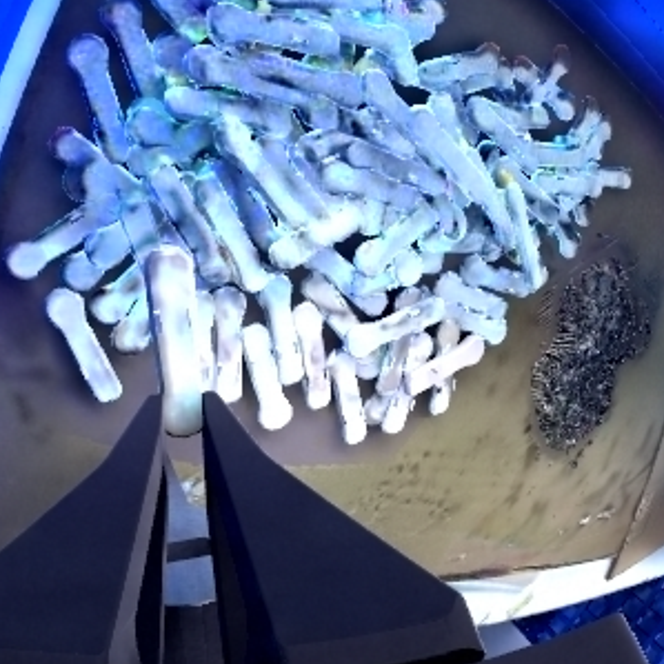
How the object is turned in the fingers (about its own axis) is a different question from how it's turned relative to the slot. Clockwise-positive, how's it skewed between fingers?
-8°

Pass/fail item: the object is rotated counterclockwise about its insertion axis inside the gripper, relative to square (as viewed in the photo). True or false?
True

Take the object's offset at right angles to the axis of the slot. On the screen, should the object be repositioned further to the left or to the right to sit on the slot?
It should be repositioned further to the left.
